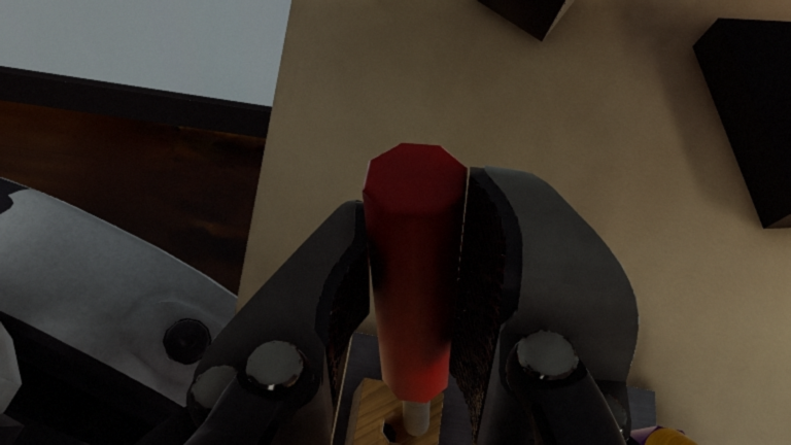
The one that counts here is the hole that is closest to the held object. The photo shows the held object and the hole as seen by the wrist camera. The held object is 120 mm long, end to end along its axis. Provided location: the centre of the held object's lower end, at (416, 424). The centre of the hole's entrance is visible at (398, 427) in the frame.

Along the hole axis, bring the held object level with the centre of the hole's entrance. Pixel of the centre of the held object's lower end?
(408, 428)

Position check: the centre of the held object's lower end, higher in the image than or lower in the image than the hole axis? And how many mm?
0 mm

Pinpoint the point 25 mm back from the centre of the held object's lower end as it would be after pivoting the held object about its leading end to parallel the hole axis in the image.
(433, 414)

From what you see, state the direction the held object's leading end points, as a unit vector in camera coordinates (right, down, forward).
[0.03, 0.63, 0.78]

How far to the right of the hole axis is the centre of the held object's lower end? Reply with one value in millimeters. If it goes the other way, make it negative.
4

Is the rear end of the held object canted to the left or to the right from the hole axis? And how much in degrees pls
11° left

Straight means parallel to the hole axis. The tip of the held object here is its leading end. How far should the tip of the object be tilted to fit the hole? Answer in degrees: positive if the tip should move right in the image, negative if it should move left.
-11°

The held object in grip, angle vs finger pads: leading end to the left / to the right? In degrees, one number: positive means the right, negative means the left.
1

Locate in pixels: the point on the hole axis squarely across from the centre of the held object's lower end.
(405, 423)

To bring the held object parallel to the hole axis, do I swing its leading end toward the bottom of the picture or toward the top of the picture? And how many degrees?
14° up

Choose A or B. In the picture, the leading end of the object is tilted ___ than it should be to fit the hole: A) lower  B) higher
A

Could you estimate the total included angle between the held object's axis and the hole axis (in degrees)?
18
